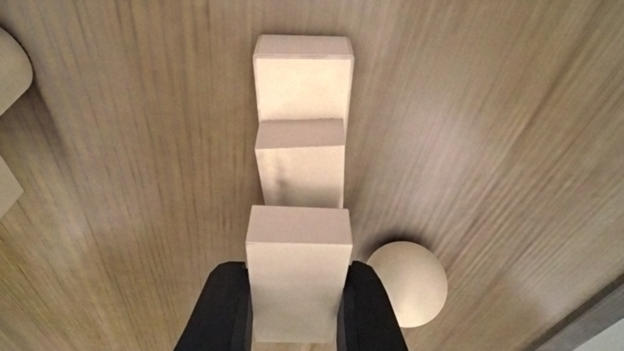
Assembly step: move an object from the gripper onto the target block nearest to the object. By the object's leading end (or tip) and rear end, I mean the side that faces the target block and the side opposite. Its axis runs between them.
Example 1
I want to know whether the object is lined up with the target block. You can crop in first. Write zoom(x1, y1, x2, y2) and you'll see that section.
zoom(160, 101, 410, 351)
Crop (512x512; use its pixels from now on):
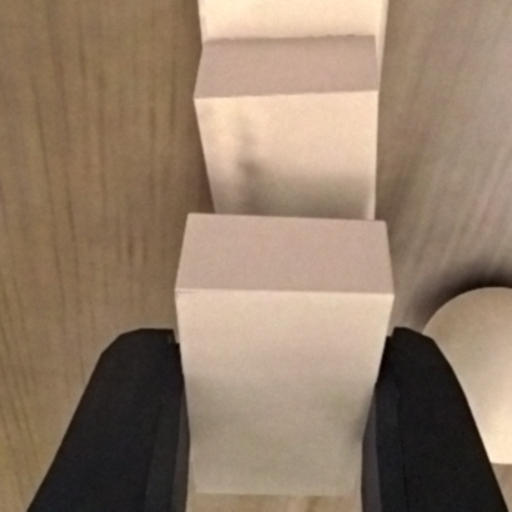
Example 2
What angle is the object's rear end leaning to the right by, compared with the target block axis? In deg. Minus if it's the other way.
-0.6
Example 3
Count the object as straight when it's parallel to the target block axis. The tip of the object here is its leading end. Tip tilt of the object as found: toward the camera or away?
As found, the tip is tilted 2.3° away from the camera.
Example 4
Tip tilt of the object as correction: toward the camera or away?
As correction, the tip should be tilted 2.3° toward the camera.
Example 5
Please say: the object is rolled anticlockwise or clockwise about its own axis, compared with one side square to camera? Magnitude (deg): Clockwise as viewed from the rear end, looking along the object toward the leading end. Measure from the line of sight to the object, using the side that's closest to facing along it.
clockwise, 1.2°
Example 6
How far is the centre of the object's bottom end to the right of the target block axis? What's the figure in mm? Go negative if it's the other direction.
-2.7
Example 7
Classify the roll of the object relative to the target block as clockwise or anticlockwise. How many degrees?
clockwise, 5.6°
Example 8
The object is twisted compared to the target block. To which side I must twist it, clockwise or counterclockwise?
Counterclockwise
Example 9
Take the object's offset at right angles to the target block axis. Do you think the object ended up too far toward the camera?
No
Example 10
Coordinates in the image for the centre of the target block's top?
[295, 226]
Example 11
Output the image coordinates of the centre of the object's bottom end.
[280, 336]
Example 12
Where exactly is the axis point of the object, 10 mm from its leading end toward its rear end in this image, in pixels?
[279, 387]
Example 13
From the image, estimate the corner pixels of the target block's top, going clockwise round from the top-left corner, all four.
[189, 96], [380, 88], [373, 320], [233, 326]
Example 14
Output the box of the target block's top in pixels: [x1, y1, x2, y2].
[189, 88, 380, 326]
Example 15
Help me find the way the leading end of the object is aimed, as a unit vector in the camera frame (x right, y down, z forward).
[-0.01, -0.66, 0.75]
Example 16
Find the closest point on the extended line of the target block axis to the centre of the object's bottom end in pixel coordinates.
[296, 291]
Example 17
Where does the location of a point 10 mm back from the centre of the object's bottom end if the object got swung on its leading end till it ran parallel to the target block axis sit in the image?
[280, 389]
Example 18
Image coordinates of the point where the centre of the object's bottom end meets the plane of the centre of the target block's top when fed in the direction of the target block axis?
[281, 272]
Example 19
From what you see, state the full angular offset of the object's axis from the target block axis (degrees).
2.4°
